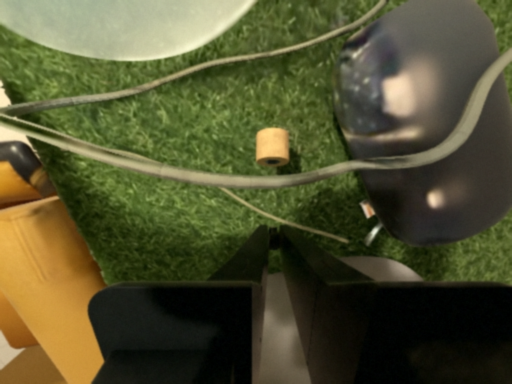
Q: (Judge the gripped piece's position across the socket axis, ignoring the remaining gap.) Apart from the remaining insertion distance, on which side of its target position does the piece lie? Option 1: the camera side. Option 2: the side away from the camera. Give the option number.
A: 1

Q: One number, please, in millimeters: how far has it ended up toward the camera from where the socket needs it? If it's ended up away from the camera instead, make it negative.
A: +4 mm

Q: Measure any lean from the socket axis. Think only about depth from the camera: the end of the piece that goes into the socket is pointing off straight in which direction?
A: Toward the camera

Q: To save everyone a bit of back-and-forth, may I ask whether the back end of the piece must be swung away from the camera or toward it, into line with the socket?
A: Toward

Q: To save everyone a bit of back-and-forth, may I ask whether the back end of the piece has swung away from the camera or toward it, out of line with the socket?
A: Away
